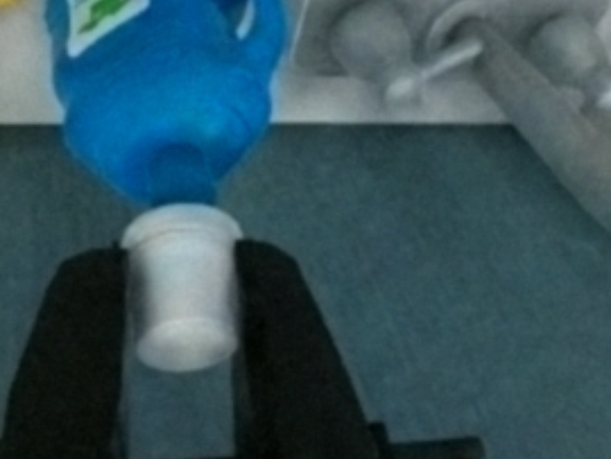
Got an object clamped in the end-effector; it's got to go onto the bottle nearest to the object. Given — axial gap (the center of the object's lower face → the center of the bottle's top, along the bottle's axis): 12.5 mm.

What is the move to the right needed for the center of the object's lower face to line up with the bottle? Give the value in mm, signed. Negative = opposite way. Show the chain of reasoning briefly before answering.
Leading end at [182, 240], bottle at [184, 202]
Gap along the axis ≈ 12.5 mm
Pushed straight on, it lands at [174, 196]
Its miss has a component of 8.1 px to the left
Scale that way ≈ 4.42 px/mm
Offset = 8.1 / 4.42 = 1.8 mm
So: 1.8
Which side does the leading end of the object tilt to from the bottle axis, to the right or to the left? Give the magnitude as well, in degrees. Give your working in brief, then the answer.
Leading end at [182, 240]
20 mm back along its center line: [186, 328]
If it were straight, that would be at [198, 326]
The difference has a component of 11.9 px to the left
At about 5.49 px/mm, that's 11.9 / 5.49 = 2.2 mm
Its tail end leans asin(2.2 / 20) = 6° that way, so its leading end points to the right
So: right, 6°
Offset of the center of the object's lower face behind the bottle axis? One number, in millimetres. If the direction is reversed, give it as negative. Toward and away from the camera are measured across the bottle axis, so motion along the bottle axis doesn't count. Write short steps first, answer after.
Leading end at [182, 240], bottle at [184, 202]
Gap along the axis ≈ 12.5 mm
Pushed straight on, it lands at [174, 196]
Its miss has a component of 7.7 px toward the viewer
Scale that way ≈ 2.9 px/mm
Offset = 7.7 / 2.9 = 2.7 mm
So: -2.7
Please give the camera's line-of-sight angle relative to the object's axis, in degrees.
53°
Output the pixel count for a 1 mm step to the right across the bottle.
4.4
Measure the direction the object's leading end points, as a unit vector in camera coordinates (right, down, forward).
[-0.12, -0.68, 0.72]
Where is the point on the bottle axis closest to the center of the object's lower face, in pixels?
[192, 246]
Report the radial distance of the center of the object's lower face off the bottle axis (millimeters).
3.2 mm
